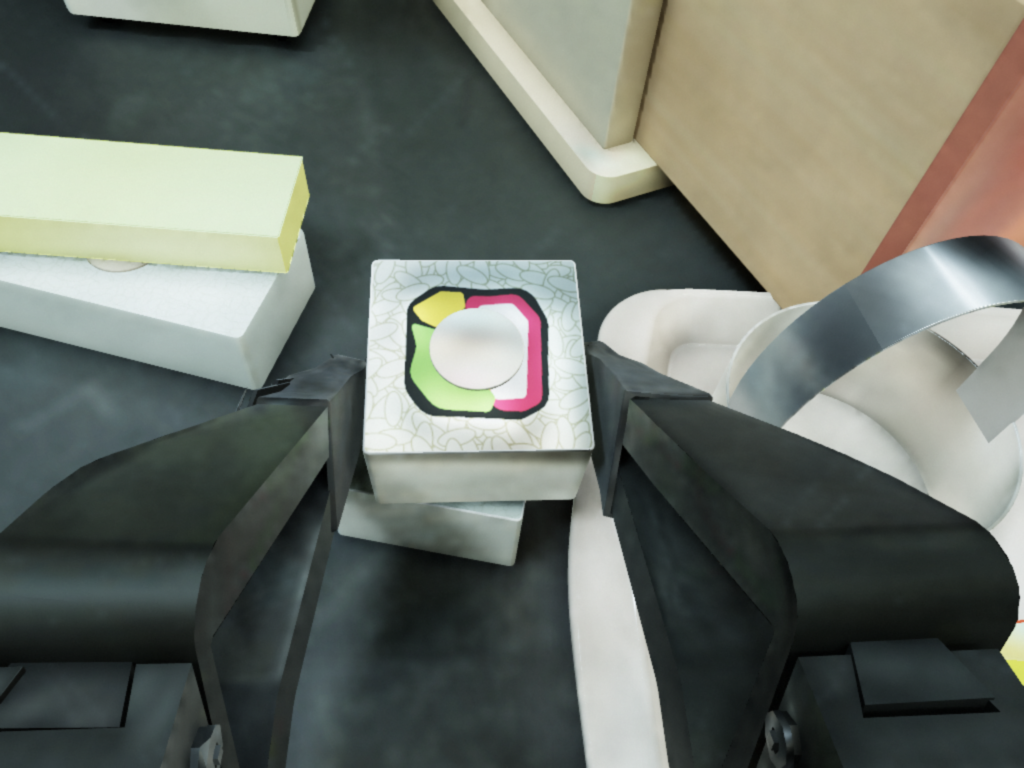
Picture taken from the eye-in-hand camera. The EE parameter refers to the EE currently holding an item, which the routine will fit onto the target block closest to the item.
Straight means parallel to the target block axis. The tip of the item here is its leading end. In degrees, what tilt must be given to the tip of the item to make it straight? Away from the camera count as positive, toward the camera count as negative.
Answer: -6.0°
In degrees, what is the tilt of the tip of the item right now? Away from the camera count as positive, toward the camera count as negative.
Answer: +6.0°
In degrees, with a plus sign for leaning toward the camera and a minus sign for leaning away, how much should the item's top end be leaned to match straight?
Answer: -6.0°
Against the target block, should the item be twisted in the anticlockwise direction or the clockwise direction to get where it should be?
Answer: clockwise
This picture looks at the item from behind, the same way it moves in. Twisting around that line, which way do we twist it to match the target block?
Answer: Clockwise.
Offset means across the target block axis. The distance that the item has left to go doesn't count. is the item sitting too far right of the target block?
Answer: yes
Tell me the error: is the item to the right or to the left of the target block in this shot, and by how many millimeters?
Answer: To the right, 6.2 millimeters
